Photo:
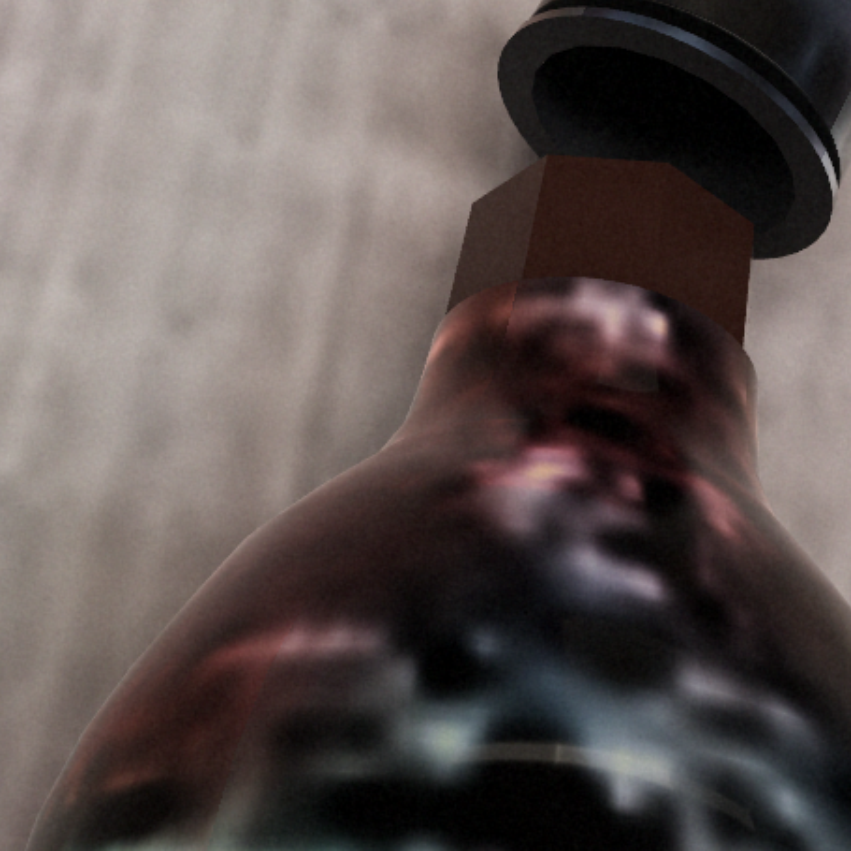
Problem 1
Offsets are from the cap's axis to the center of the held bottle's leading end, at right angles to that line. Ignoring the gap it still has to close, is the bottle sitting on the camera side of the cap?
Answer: No
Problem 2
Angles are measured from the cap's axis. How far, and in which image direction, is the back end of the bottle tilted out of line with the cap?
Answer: 16° to the right
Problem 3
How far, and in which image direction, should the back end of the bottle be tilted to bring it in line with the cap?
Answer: 16° to the left
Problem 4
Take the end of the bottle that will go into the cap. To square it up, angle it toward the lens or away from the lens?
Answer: Toward the lens
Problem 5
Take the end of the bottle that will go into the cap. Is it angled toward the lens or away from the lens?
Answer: Away from the lens
